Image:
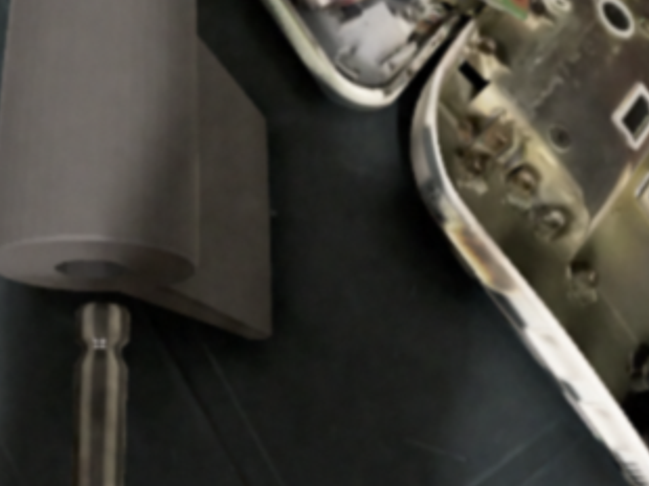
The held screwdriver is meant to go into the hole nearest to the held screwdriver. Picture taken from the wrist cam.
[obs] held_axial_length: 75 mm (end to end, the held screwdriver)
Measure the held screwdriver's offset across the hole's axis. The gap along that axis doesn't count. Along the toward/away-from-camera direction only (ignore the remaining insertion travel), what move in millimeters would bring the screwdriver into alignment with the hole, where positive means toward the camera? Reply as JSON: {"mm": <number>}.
{"mm": 4}

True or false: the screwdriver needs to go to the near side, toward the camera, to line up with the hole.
True

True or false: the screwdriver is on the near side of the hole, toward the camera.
False

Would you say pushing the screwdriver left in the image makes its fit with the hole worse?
No
